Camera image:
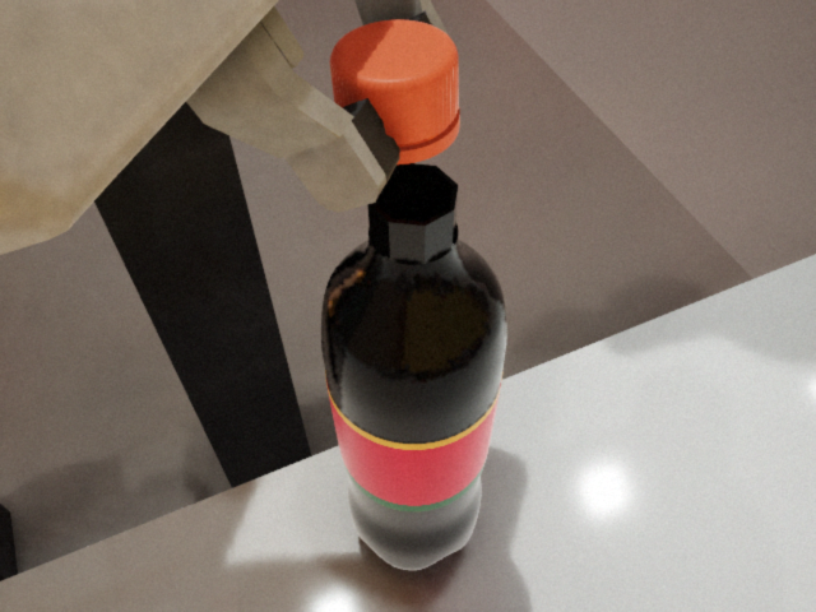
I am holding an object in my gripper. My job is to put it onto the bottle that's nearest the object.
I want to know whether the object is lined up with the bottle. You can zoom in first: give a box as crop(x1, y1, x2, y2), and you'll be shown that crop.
crop(260, 0, 550, 290)
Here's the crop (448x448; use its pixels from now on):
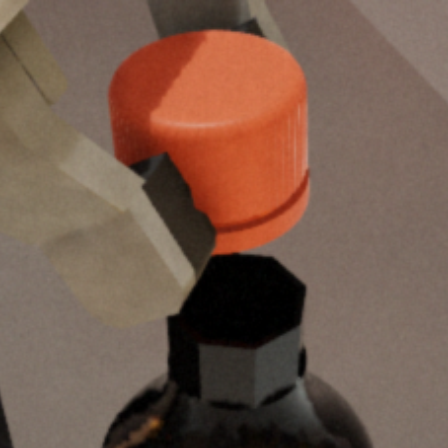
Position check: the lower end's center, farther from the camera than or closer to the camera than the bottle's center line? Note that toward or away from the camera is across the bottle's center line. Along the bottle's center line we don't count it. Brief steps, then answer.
Lower end at (213, 197), bottle at (236, 298)
Gap along the axis ≈ 20.8 mm
Pushed straight on, it lands at (216, 293)
Its miss has a component of 6.2 px farther from the camera
Scale that way ≈ 3.99 px/mm
Offset = 6.2 / 3.99 = 1.6 mm
So: Farther
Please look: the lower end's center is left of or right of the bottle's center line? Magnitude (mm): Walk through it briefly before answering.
Lower end at (213, 197), bottle at (236, 298)
Gap along the axis ≈ 20.8 mm
Pushed straight on, it lands at (216, 293)
Its miss has a component of 20.0 px left
Scale that way ≈ 5.73 px/mm
Offset = 20.0 / 5.73 = 3.5 mm
So: Left, 3.5 mm
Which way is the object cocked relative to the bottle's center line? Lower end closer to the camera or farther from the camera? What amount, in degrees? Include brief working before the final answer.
If it were straight, the object would be seen about 51° from end-on
It's seen about 54° from end-on
Its top leans 54 - 51 = 3° farther from the camera, so its lower end points closer to the camera
So: Closer, 3°
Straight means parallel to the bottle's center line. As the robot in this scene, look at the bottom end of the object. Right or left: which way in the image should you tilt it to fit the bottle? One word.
left
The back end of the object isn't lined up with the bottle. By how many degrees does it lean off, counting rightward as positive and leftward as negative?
-2°
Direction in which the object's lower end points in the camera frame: [0.04, 0.65, 0.76]
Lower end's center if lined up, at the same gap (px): (235, 203)
